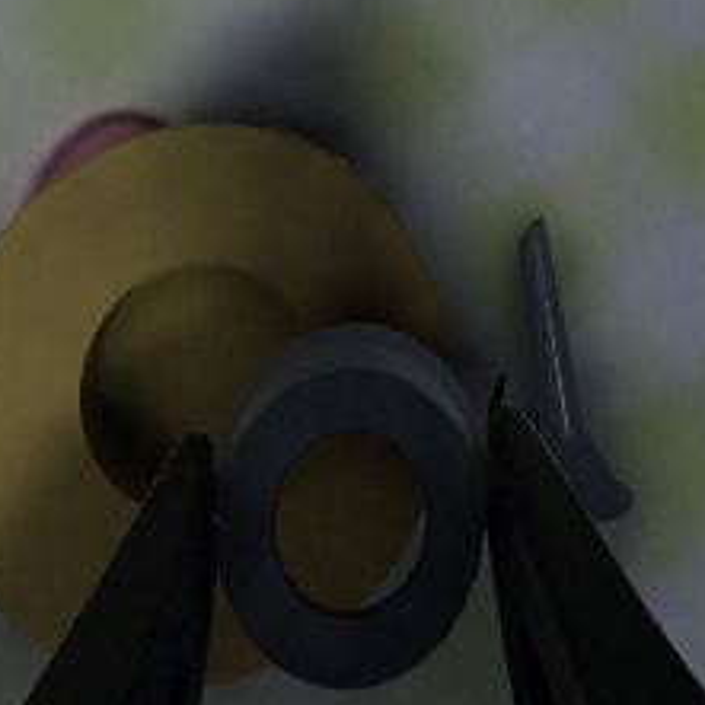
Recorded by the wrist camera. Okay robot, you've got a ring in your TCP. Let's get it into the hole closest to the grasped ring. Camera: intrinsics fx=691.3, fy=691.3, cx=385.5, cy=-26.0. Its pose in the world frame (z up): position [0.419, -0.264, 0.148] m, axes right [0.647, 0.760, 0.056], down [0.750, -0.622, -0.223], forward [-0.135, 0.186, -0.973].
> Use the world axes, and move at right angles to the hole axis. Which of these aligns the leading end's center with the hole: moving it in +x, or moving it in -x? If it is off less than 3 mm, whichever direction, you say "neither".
-x
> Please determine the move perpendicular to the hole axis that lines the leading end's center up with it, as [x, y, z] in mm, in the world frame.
[-19.7, -16.0, 0.0]
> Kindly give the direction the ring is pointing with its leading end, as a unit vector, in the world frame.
[0.09, -0.05, -0.99]
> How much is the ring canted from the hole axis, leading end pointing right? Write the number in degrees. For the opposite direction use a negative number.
2
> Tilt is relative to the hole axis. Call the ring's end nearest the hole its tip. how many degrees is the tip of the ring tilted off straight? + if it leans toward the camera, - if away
-5°
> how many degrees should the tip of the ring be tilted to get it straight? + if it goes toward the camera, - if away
+5°
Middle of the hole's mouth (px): (197, 383)
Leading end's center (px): (351, 472)
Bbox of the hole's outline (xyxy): [79, 261, 312, 515]
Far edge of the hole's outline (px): (159, 512)
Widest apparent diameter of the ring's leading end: 318 px
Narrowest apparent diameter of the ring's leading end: 269 px
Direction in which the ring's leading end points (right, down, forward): [-0.04, 0.32, 0.95]
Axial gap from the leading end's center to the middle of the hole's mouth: 21 mm
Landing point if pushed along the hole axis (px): (350, 412)
